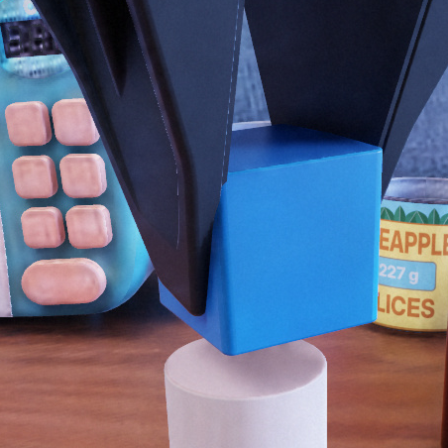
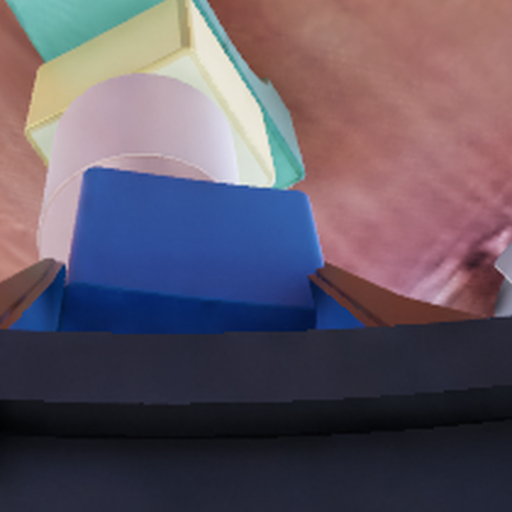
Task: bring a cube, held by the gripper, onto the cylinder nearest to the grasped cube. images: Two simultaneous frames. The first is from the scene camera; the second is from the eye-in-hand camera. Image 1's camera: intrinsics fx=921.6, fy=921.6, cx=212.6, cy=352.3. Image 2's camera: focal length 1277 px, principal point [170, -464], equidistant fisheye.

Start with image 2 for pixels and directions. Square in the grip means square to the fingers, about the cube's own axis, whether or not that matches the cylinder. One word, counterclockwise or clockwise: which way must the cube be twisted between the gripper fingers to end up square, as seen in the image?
counterclockwise

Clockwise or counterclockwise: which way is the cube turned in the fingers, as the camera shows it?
clockwise

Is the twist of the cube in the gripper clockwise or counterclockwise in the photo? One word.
clockwise

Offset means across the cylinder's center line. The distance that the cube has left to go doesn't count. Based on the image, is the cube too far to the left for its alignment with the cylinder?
No

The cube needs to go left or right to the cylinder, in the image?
Left

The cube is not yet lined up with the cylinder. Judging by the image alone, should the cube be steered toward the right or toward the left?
Toward the left
